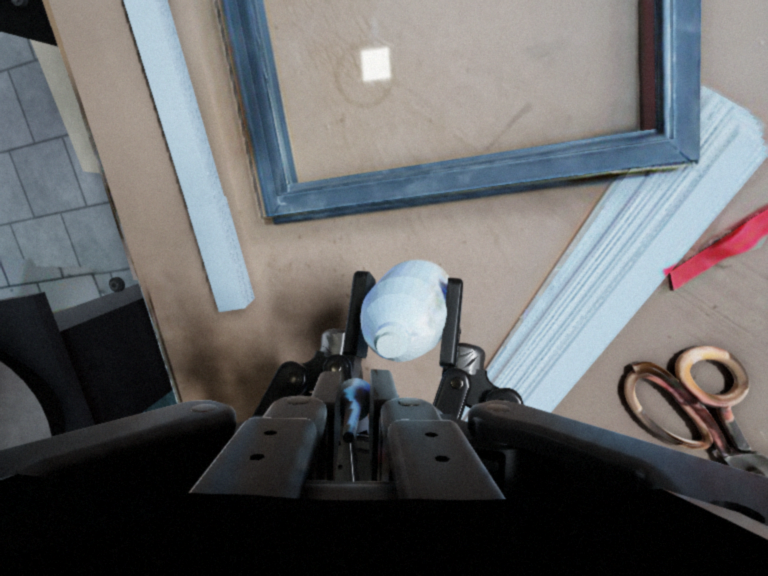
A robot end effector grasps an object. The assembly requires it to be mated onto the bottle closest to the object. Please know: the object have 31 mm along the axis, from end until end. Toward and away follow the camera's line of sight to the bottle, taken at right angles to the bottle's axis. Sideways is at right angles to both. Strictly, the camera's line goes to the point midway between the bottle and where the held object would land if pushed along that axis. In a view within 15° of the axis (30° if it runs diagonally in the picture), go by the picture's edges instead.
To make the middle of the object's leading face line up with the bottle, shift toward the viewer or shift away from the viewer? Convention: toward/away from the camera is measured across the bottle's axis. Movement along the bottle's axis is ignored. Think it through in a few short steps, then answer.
Leading end at (355, 398), bottle at (388, 346)
Gap along the axis ≈ 24.9 mm
Pushed straight on, it lands at (372, 365)
Its miss has a component of 23.6 px away from the viewer
Scale that way ≈ 2.43 px/mm
Offset = 23.6 / 2.43 = 9.7 mm
Answer: toward
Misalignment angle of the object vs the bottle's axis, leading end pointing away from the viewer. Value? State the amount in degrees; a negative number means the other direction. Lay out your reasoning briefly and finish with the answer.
If it were straight, the object would be seen about 33° from end-on
It's seen about 17° from end-on
Its back end leans 33 - 17 = 16° toward the viewer, so its leading end points away from the viewer
Answer: 16
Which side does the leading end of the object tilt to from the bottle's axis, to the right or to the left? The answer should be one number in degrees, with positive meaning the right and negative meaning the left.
-5
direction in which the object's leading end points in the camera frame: [-0.01, -0.05, 1.00]
